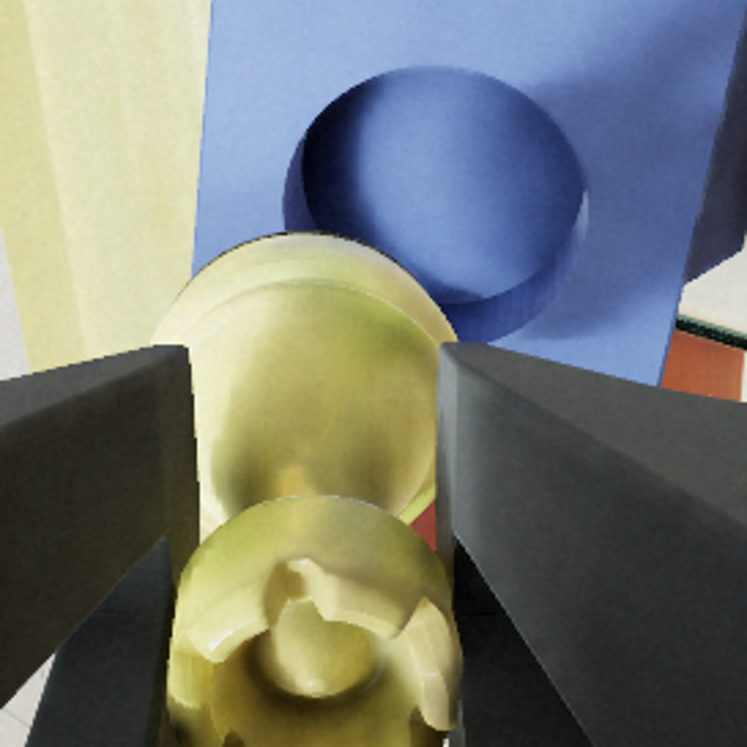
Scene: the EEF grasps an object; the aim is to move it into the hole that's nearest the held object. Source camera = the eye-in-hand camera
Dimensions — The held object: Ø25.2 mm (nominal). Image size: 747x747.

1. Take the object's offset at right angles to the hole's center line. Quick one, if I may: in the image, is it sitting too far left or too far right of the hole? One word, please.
left
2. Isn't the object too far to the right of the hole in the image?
No
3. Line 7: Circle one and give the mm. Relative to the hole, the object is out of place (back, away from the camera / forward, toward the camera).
Back, away from the camera, 6 mm
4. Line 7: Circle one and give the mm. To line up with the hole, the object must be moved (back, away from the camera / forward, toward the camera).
Forward, toward the camera, 6 mm
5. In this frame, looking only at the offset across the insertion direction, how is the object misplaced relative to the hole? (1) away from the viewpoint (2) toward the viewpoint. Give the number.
1
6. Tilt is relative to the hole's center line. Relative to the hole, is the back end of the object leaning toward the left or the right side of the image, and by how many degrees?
Toward the right side, 10 degrees
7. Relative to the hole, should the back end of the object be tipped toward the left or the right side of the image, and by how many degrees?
Toward the left side, 10 degrees
